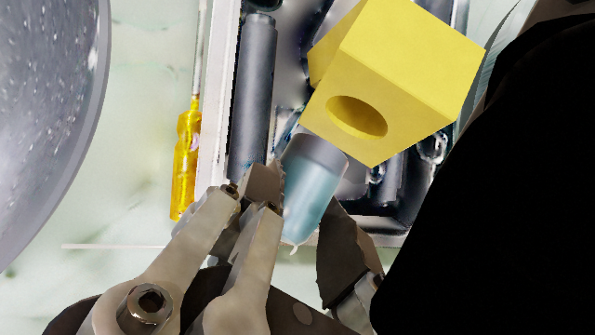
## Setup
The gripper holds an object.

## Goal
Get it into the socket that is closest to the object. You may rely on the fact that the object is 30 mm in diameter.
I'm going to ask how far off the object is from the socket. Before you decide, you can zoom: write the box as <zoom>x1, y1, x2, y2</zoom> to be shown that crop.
<zoom>200, 50, 420, 270</zoom>
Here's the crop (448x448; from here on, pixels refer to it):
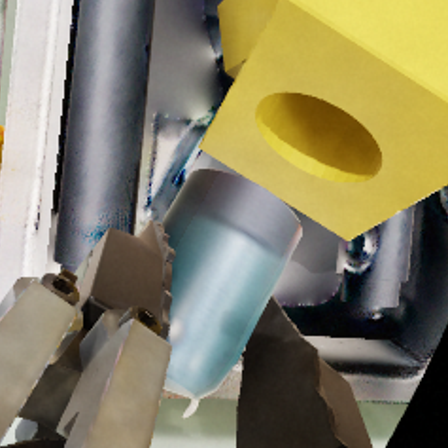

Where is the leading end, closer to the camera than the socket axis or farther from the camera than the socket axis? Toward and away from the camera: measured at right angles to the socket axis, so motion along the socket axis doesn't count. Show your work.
Leading end at (245,205), socket at (316,140)
Gap along the axis ≈ 27.4 mm
Pushed straight in, it lands at (296,116)
Its miss has a component of 11.5 px closer to the camera
Scale that way ≈ 2.09 px/mm
Offset = 11.5 / 2.09 = 5.5 mm
=> closer

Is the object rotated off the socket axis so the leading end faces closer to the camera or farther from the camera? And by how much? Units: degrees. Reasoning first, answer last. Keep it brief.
Leading end at (245,205)
30 mm back along its center line: (184,316)
If it were straight, that would be at (182,314)
The difference has a component of 0.6 px farther from the camera
At about 0.94 px/mm, that's 0.6 / 0.94 = 0.6 mm
Its tail end leans asin(0.6 / 30) = 1° that way, so its leading end points closer to the camera
=> closer, 1°

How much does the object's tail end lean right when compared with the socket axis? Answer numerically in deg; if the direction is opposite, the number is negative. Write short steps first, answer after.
Leading end at (245,205)
30 mm back along its center line: (184,316)
If it were straight, that would be at (182,314)
The difference has a component of 2.1 px right
At about 4.52 px/mm, that's 2.1 / 4.52 = 0.5 mm
Its tail end leans asin(0.5 / 30) = 1° that way, so its leading end points left
=> 1

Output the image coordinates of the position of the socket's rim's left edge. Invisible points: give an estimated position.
(256,107)

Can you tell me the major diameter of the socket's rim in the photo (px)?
138 px

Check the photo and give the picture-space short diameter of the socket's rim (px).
72 px

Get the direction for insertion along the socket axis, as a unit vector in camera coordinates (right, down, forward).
[0.48, -0.82, 0.31]

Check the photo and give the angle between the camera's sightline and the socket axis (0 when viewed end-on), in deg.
60°

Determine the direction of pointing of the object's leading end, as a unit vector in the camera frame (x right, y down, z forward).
[0.47, -0.83, 0.29]
